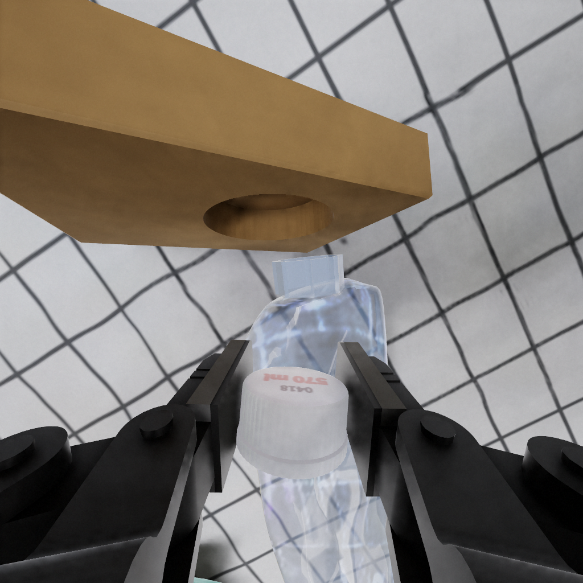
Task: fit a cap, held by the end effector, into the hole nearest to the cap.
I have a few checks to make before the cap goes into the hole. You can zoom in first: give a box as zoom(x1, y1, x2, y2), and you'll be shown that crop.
zoom(90, 160, 450, 520)
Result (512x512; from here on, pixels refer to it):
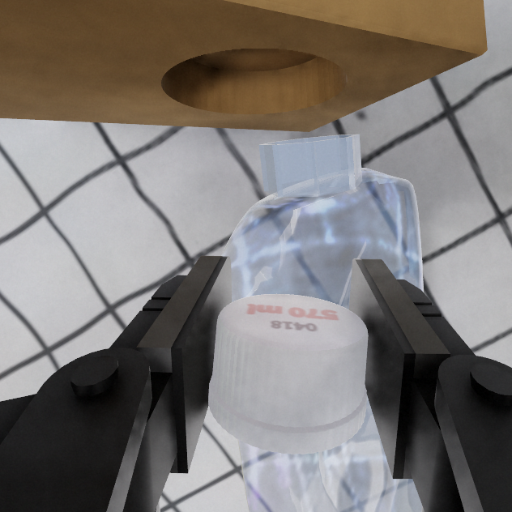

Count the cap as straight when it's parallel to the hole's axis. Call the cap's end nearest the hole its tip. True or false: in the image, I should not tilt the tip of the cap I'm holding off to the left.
False

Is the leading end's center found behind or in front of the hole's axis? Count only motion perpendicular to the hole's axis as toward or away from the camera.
Behind

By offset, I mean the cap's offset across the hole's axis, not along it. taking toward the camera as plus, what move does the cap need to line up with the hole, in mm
+11.7 mm

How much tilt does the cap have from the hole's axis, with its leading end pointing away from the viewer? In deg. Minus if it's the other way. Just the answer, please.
-1

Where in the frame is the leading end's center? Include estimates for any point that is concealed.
[292, 314]

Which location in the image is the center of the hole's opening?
[256, 90]

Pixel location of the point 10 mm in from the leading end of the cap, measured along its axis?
[289, 362]

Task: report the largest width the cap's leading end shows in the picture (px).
151

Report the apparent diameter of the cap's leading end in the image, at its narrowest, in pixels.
55

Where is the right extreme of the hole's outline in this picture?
[345, 86]

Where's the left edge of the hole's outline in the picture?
[166, 94]

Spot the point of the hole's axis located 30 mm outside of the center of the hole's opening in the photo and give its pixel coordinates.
[265, 259]

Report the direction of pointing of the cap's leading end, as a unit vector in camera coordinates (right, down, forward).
[0.08, -1.00, 0.03]

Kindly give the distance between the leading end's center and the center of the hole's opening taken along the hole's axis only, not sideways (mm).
43.9

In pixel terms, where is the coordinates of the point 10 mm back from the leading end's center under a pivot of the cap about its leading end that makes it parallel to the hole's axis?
[295, 363]
